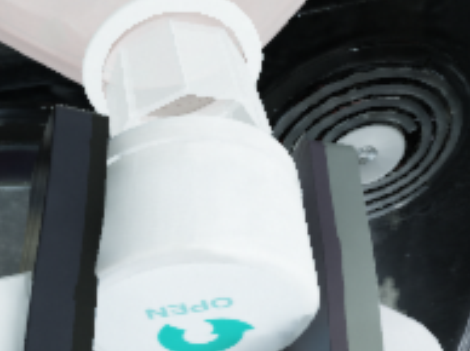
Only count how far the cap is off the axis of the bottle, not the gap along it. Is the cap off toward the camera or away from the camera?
toward the camera

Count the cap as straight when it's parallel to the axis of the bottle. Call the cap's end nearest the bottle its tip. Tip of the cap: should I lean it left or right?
Left.

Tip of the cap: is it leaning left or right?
Right.

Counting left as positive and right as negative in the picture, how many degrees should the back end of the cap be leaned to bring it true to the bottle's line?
-4°

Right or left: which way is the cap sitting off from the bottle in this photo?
left
